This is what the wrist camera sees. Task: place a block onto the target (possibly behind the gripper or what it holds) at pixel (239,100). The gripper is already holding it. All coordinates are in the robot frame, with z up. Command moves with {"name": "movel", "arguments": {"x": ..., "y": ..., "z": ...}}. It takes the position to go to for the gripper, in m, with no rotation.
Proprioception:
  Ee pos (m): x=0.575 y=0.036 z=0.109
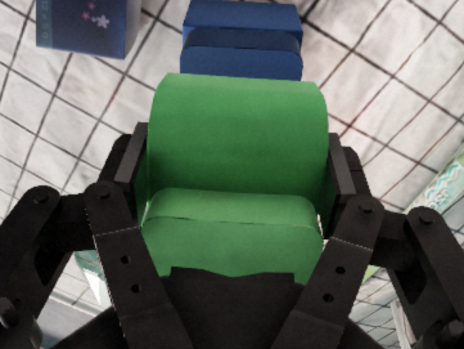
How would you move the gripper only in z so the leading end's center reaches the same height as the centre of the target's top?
{"name": "movel", "arguments": {"x": 0.575, "y": 0.036, "z": 0.073}}

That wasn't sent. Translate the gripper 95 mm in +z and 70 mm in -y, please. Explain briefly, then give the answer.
Now at x=0.575 y=0.036 z=0.109
Move by x=0.000 y=-0.070 z=0.095
x: 0.575 + 0.000 = 0.575
y: 0.036 - 0.070 = -0.034
z: 0.109 + 0.095 = 0.204
So: {"name": "movel", "arguments": {"x": 0.575, "y": -0.034, "z": 0.204}}
